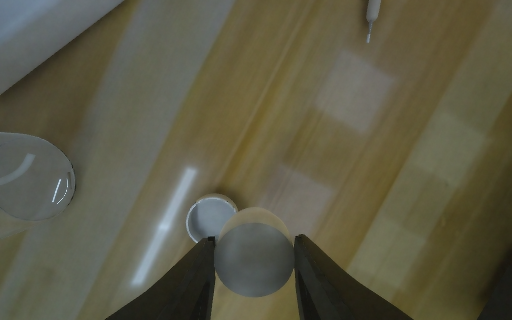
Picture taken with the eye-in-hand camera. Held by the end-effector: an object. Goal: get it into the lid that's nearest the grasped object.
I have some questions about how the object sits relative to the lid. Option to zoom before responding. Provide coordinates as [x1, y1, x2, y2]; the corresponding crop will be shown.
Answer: [120, 80, 360, 320]
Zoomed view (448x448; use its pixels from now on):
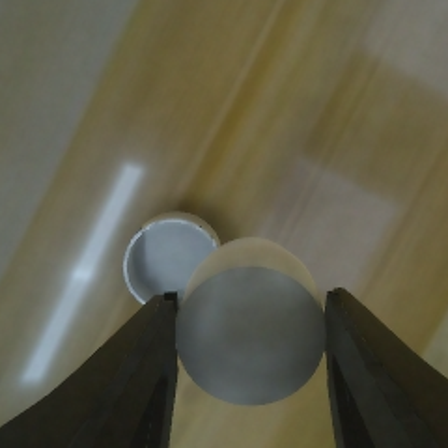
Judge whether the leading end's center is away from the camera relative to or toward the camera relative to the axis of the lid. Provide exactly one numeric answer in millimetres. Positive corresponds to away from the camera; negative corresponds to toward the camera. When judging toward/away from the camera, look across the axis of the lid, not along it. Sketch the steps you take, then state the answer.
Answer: Leading end at [251, 287], lid at [172, 266]
Gap along the axis ≈ 27.1 mm
Pushed straight in, it lands at [245, 253]
Its miss has a component of 18.7 px toward the camera
Scale that way ≈ 2.83 px/mm
Offset = 18.7 / 2.83 = 6.6 mm
=> -6.6
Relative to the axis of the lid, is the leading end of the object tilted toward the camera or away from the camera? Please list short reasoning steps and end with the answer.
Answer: If it were straight, the object would be seen about 24° from end-on
It's seen about 26° from end-on
Its tail end leans 26 - 24 = 2° away from the camera, so its leading end points toward the camera
=> toward
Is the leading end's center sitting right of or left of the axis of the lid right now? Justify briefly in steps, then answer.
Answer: Leading end at [251, 287], lid at [172, 266]
Gap along the axis ≈ 27.1 mm
Pushed straight in, it lands at [245, 253]
Its miss has a component of 71.5 px right
Scale that way ≈ 2.92 px/mm
Offset = 71.5 / 2.92 = 24.5 mm
=> right
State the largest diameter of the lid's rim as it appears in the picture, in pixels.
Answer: 92
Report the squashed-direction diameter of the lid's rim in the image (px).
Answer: 87
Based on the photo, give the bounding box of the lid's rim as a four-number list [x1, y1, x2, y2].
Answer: [126, 222, 218, 310]
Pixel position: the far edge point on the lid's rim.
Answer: [169, 310]
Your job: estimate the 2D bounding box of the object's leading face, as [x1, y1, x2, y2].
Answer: [199, 237, 302, 335]
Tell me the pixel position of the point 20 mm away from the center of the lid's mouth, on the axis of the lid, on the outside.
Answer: [164, 292]
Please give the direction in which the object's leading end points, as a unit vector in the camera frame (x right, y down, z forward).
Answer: [0.00, -0.13, 0.99]
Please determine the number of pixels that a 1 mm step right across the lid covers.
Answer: 3.0
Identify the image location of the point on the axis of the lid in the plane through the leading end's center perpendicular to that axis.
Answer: [160, 304]
